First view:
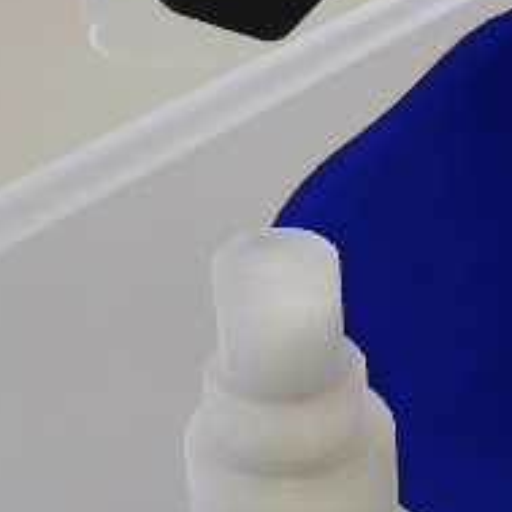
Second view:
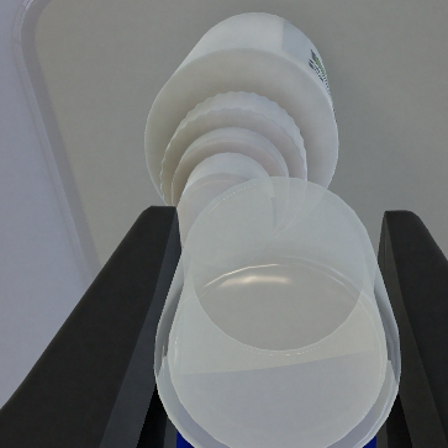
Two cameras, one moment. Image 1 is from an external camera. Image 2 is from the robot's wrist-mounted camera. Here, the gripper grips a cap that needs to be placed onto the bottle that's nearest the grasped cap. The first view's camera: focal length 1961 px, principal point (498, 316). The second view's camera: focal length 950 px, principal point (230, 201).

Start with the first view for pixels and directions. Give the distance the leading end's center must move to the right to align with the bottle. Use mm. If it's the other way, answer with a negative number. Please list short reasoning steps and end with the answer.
Leading end at (194, 27), bottle at (274, 254)
Gap along the axis ≈ 24.2 mm
Pushed straight on, it lands at (215, 235)
Its miss has a component of 58.0 px to the left
Scale that way ≈ 9.37 px/mm
Offset = 58.0 / 9.37 = 6.2 mm
So: +6.2
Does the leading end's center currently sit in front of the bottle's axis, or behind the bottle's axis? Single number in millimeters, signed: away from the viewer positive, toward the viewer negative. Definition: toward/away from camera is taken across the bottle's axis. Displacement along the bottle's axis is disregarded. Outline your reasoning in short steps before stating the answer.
The first view: leading end at (194, 27), bottle at (274, 254)
The second view: leading end at (277, 268), bottle at (223, 223)
Let g be the gap along the axis, d the offset away from the first view's camera, and s the offset to the right in the first view
s ≈ -6.2 mm
In the first view it looks 23.7 mm out along the axis: 0.87 g + 0.49 d + 0.01 s = 23.7
In the second view it looks 7.0 mm across the axis (right is positive): 0.94 d - 0.33 s = 7.0
Solving: g = 24.3 mm, d = 5.3 mm
So: +5.3
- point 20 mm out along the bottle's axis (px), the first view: (260, 82)
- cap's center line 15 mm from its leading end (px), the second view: (277, 319)
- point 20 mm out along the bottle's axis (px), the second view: (211, 274)
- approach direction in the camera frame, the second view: [0.06, -0.28, 0.96]
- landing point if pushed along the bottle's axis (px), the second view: (280, 206)
